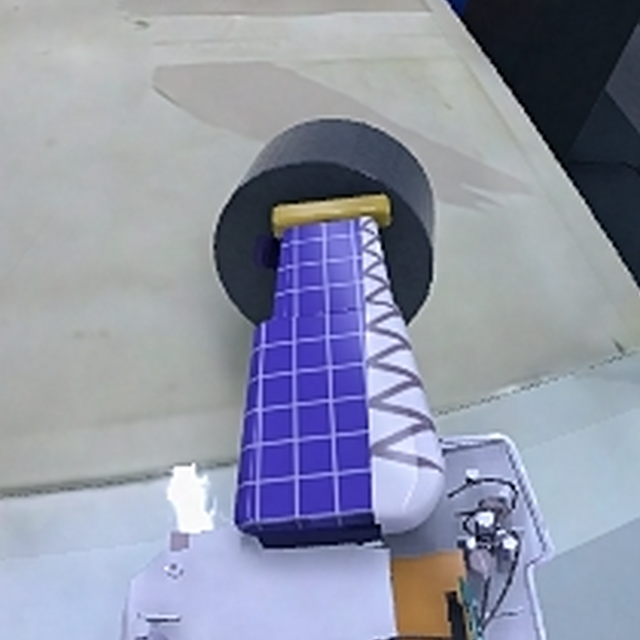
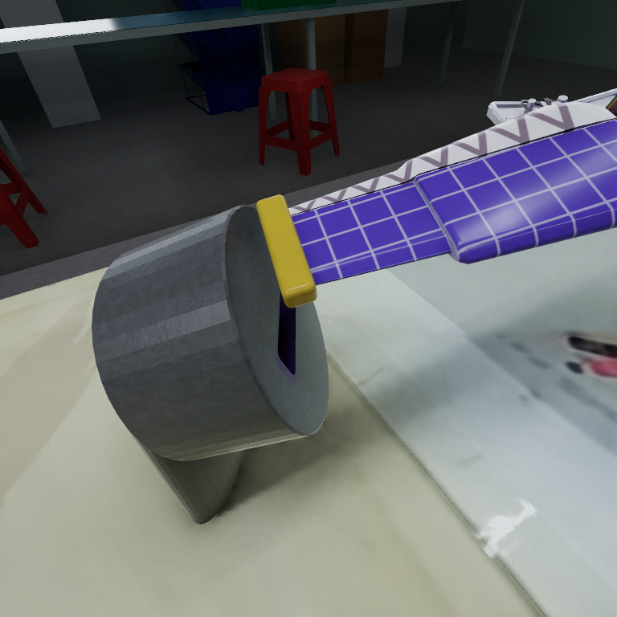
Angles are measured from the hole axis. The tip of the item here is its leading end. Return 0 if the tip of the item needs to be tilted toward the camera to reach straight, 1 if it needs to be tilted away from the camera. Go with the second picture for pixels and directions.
1

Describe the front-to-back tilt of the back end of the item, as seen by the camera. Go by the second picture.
Leaning away from the camera

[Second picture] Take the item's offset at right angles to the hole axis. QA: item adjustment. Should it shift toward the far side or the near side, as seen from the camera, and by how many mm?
Far side, 18.2 mm

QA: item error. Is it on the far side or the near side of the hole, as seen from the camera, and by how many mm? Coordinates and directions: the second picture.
Near side, 18.2 mm

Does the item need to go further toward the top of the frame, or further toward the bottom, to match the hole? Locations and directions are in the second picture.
Further toward the bottom

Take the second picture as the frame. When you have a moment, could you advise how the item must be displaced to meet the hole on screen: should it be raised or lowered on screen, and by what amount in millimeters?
Lowered, 22.3 mm
